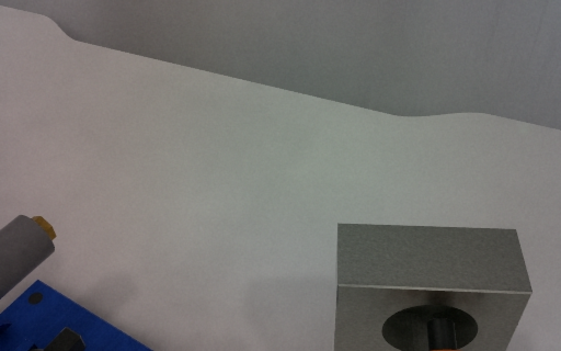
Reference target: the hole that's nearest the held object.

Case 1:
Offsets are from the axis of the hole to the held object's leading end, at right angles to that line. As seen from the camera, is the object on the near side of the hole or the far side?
near
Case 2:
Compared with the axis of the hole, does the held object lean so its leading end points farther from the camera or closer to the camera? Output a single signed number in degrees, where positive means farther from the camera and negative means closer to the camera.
-12
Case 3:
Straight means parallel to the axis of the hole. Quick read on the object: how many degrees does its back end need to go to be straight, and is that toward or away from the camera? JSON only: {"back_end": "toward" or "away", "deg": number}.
{"back_end": "toward", "deg": 12}
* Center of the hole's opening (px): (429, 331)
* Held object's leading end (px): (439, 322)
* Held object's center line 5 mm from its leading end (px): (441, 336)
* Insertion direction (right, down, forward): [0.08, -0.70, 0.71]
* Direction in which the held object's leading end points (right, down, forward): [0.05, -0.83, 0.55]
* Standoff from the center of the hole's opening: 1.5 mm
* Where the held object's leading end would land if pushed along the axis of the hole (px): (439, 318)
